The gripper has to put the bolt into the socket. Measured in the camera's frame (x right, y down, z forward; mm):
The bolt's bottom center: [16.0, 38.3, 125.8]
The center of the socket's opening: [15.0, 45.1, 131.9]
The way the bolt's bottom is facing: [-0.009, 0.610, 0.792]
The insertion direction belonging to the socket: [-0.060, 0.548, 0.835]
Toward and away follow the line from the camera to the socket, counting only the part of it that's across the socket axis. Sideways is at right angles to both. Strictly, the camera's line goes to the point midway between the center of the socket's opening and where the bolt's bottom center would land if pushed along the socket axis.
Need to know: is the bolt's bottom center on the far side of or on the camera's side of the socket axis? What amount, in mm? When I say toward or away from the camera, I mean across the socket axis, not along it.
far side, 2.3 mm
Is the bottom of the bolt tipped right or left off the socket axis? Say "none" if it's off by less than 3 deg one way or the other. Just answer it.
right
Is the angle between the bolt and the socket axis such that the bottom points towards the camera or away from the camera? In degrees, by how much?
towards, 2 deg
